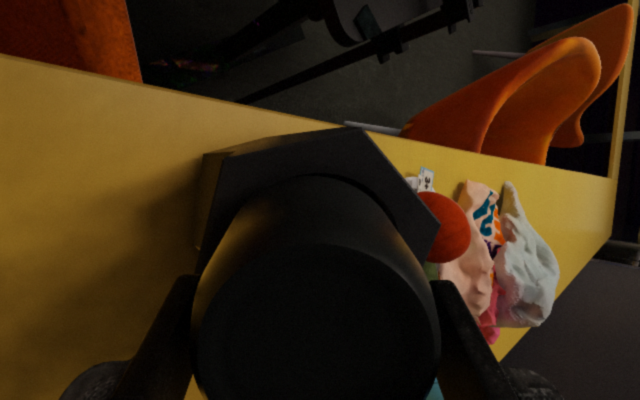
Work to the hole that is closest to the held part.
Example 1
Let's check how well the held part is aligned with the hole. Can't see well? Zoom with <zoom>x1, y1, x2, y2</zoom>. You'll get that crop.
<zoom>60, 10, 450, 400</zoom>
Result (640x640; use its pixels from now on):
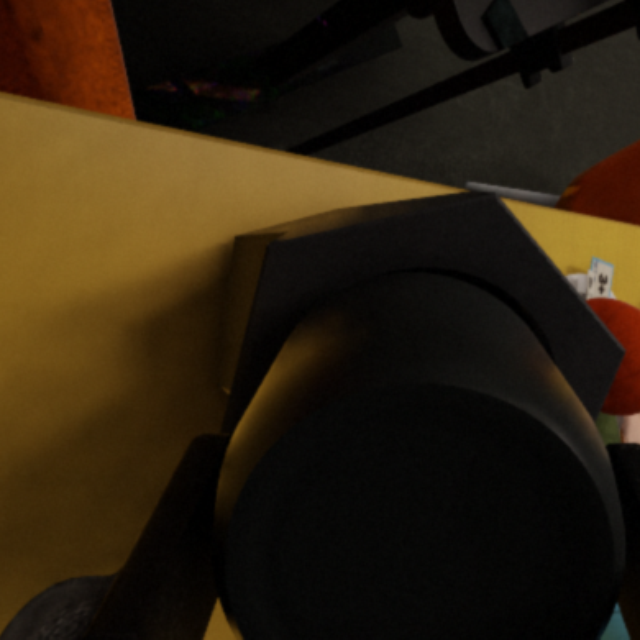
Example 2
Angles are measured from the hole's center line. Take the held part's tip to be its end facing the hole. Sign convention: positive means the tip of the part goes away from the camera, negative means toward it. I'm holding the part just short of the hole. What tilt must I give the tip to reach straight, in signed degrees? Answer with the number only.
-9
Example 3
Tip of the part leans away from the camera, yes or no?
Yes
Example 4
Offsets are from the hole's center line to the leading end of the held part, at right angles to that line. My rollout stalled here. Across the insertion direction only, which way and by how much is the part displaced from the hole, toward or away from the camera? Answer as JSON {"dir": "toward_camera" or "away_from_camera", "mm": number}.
{"dir": "toward_camera", "mm": 0.9}
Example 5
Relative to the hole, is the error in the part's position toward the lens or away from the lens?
Toward the lens
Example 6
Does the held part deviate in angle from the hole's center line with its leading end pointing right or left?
Right
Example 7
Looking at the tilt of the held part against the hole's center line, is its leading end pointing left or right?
Right
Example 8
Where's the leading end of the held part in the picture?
(414, 413)
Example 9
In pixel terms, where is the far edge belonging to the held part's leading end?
(441, 547)
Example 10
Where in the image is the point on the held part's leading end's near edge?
(385, 270)
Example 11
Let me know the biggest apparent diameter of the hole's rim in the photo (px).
274 px
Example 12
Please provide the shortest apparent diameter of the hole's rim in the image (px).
246 px
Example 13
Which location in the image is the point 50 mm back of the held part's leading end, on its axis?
(415, 500)
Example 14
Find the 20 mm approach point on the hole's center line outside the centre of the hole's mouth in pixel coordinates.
(433, 433)
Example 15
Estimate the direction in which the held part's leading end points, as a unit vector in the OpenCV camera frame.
[-0.03, -0.11, 0.99]
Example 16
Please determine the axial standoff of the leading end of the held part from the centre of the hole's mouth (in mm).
8.8 mm
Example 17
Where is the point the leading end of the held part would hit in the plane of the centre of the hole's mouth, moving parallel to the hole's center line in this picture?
(411, 400)
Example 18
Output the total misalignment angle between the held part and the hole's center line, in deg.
10°
